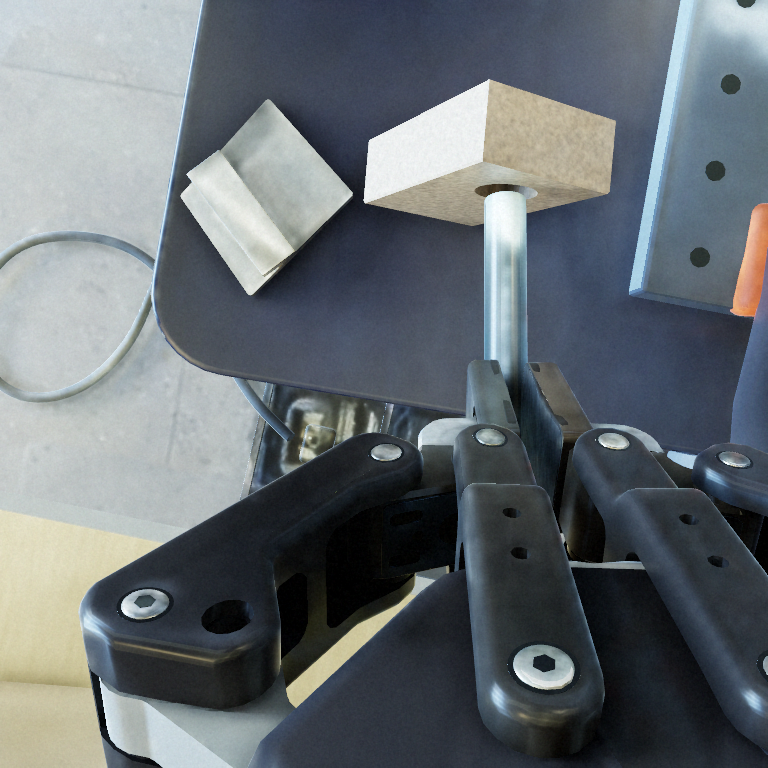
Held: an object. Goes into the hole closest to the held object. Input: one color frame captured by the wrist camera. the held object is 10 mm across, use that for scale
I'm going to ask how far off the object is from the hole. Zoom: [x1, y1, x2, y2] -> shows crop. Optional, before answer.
[380, 140, 580, 340]
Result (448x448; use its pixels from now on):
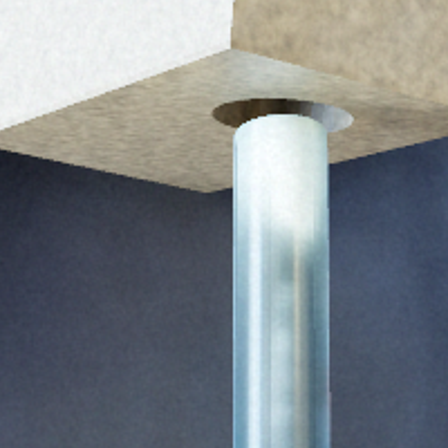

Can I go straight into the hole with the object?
Not yet. Swing the object's rear end 5° left and 10° away from the camera, pivoting on its leading end. Shift the object 5.3 mm away from the camera. Then guide it straight in.
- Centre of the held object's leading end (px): [280, 132]
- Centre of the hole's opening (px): [281, 117]
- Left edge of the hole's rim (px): [211, 113]
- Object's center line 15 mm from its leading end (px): [280, 263]
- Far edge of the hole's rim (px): [280, 134]
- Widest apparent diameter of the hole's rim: 141 px
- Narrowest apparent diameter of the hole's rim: 36 px
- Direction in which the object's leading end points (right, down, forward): [0.03, -0.98, 0.19]
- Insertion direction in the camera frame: [0.09, -1.00, 0.00]
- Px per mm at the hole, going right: 9.0
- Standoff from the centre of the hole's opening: 3.0 mm
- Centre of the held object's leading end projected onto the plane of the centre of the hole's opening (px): [282, 104]
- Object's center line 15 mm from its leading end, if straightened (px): [268, 270]
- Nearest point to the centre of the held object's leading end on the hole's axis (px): [279, 144]
